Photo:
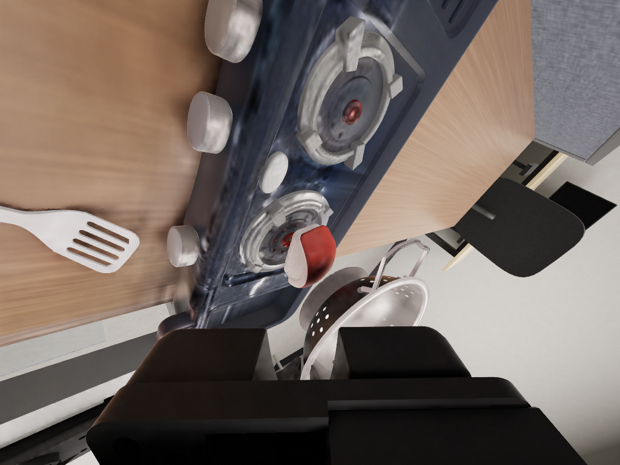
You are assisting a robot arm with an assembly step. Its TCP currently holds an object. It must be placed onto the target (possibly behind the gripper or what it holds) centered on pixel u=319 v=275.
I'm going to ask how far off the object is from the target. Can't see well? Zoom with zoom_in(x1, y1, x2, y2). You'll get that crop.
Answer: zoom_in(290, 240, 390, 340)
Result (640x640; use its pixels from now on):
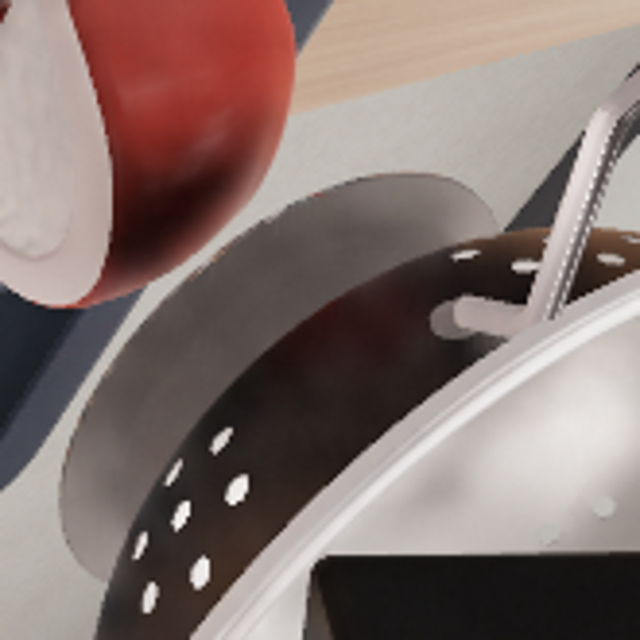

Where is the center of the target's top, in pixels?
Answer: (191,224)

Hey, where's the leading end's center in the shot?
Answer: (291,387)

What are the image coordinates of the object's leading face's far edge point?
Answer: (373,481)

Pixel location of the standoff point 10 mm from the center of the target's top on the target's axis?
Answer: (245,288)

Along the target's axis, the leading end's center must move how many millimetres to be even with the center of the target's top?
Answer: 20.1 mm

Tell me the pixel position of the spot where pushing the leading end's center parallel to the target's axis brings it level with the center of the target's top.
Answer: (183,256)

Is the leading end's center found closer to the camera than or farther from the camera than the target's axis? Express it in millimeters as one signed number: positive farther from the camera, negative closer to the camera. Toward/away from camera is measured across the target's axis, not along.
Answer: 6.5

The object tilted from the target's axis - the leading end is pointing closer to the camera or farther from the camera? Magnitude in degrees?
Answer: 16° farther

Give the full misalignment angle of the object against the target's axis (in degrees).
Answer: 16
